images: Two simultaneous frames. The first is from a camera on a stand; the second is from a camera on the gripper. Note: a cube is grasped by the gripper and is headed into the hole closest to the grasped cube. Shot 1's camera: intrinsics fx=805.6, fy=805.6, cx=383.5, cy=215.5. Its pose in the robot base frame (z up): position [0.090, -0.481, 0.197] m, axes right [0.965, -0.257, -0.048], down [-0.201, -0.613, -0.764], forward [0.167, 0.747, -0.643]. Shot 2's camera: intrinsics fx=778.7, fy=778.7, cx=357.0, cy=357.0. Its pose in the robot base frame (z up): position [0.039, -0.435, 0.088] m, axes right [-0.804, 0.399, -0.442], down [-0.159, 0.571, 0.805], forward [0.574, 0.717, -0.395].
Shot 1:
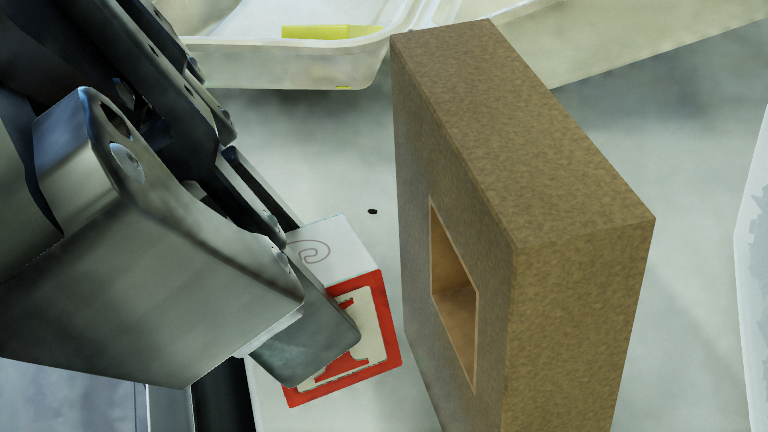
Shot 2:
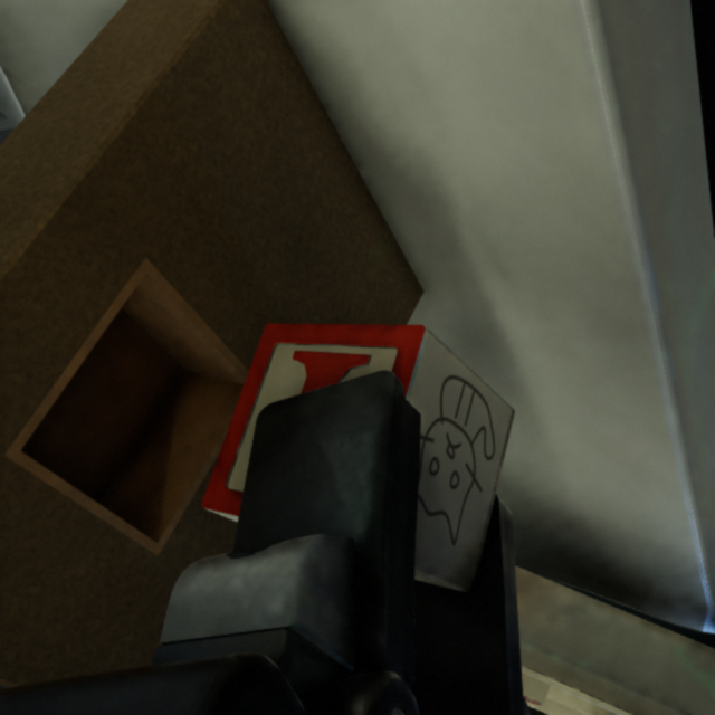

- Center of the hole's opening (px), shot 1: (451, 294)
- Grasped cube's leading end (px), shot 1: (372, 286)
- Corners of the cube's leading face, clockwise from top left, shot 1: (343, 211), (380, 267), (403, 364), (365, 301)
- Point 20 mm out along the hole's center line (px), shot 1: (368, 313)
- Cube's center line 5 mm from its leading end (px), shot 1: (354, 293)
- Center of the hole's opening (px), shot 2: (152, 413)
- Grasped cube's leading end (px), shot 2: (293, 445)
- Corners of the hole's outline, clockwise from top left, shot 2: (146, 272), (251, 385), (157, 543), (19, 450)
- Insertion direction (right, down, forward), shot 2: [-0.80, -0.16, 0.57]
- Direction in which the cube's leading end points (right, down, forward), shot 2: [-0.79, -0.03, 0.61]
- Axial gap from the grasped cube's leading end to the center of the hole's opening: 15.6 mm
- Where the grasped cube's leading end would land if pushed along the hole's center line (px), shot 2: (225, 425)
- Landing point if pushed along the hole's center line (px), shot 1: (432, 272)
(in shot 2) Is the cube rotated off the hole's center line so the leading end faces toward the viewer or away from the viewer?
Away
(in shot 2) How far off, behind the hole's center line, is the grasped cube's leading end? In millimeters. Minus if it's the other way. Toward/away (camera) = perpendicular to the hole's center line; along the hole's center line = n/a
+16.7
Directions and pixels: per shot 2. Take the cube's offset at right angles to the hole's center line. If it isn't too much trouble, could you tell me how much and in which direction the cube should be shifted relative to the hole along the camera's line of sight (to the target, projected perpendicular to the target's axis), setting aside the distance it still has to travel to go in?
16.7 mm toward the camera
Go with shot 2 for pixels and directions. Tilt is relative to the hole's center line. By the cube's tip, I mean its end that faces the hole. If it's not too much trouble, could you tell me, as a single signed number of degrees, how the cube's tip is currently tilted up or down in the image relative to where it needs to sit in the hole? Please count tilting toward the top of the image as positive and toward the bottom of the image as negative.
-6°
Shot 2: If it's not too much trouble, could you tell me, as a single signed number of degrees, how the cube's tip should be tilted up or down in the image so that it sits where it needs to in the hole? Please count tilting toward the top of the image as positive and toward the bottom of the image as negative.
+6°
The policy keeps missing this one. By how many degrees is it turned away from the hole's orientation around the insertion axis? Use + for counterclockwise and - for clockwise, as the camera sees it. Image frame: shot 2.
10°
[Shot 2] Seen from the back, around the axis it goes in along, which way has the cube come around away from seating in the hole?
Counterclockwise
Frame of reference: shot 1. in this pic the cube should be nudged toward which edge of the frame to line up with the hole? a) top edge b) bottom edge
b
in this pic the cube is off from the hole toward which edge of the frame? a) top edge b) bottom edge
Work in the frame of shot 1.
a
